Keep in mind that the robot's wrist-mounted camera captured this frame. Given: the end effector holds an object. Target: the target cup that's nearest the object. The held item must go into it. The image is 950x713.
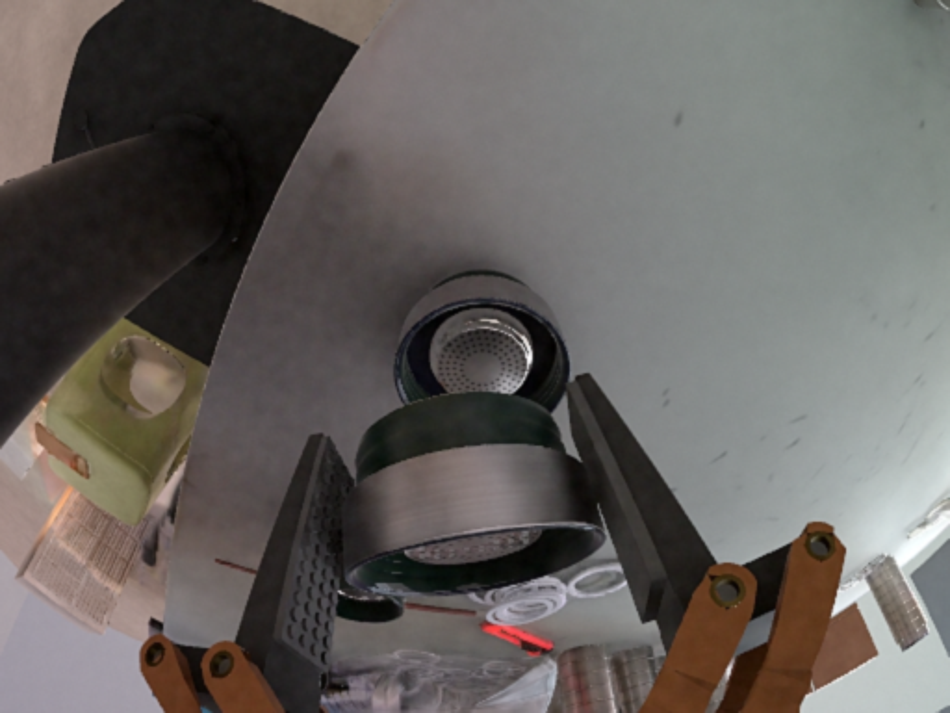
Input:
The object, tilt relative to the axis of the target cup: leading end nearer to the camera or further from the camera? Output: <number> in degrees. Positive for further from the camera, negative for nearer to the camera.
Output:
-16

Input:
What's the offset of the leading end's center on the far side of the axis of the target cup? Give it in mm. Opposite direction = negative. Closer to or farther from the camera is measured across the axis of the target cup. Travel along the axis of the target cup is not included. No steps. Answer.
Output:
-5

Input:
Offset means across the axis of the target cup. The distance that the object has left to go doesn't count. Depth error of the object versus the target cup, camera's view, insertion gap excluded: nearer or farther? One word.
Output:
nearer
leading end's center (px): (458, 450)
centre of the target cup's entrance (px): (483, 378)
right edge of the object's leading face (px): (554, 435)
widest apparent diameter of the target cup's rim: 168 px
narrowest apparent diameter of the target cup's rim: 137 px
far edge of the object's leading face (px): (458, 489)
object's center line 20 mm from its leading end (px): (468, 512)
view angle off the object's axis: 62 degrees
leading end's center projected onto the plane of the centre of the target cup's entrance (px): (458, 368)
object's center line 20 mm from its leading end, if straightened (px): (457, 503)
